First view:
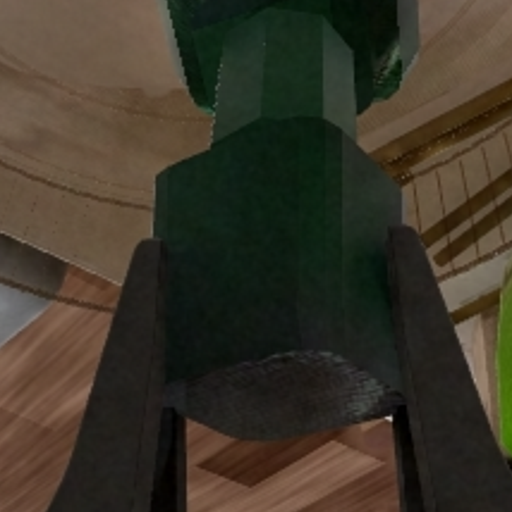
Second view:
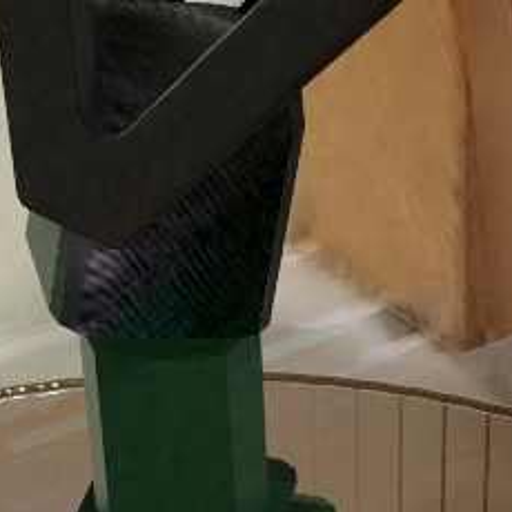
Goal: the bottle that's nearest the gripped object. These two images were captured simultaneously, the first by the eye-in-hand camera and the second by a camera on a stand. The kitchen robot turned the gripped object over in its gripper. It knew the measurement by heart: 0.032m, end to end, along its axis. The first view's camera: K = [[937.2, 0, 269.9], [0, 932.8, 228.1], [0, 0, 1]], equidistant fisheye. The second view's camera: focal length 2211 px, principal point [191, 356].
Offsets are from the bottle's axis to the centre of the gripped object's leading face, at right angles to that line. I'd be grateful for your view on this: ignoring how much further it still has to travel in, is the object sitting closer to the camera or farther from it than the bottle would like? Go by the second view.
farther
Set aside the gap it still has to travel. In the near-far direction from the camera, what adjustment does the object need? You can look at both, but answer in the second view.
Move it nearer the camera.
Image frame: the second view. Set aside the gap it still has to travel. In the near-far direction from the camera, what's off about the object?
It's too far from the camera.
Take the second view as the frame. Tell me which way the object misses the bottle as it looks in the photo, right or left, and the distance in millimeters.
Left, 3 millimeters
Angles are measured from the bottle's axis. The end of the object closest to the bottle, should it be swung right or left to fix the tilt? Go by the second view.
It should be swung right.
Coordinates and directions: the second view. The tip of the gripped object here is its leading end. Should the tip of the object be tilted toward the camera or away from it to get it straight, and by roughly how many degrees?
Toward the camera, 4°
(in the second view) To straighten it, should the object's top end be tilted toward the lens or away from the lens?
Away from the lens, 4 degrees.
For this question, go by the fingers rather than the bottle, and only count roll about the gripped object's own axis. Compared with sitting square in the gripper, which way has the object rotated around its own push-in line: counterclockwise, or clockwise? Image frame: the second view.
It has rotated counterclockwise, by 31 degrees.
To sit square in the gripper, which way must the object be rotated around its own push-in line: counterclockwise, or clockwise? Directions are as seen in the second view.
It must be rotated clockwise, by 31 degrees.
